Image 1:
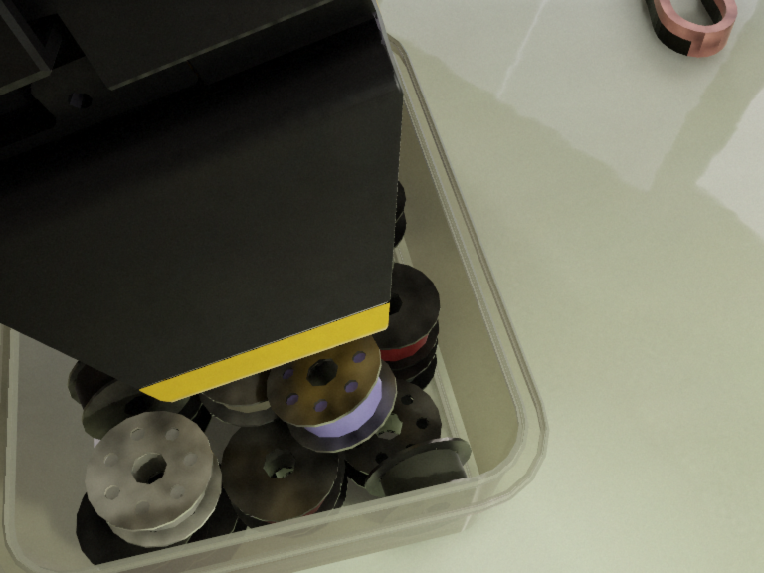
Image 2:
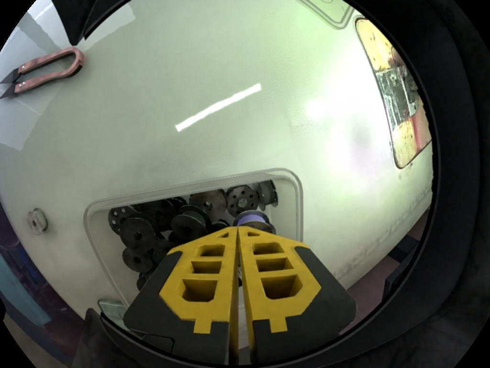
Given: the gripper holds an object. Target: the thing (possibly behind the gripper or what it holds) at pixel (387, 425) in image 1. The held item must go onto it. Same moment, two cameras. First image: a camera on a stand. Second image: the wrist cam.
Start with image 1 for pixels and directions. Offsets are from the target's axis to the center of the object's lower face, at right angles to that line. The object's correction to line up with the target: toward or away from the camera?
Away
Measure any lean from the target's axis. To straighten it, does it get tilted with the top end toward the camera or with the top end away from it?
Top toward
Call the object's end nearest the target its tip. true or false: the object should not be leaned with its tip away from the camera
false
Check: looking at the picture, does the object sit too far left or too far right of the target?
Too far left
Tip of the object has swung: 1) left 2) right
2
